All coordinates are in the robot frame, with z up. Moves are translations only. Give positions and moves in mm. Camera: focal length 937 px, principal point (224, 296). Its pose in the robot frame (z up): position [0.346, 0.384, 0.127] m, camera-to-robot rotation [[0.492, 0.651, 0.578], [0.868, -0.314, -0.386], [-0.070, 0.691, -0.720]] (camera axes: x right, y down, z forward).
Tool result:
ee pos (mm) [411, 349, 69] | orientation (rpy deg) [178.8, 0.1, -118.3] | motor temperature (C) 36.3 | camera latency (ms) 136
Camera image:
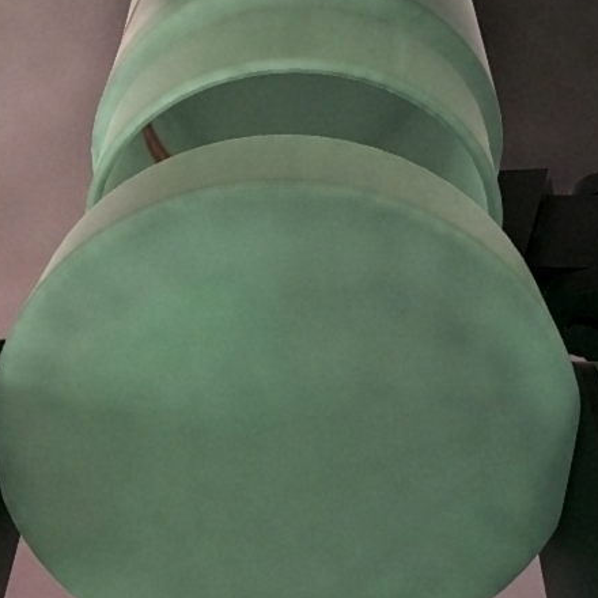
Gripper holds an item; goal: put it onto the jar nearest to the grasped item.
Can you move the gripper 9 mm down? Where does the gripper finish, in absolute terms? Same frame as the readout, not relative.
[411, 349, 60]
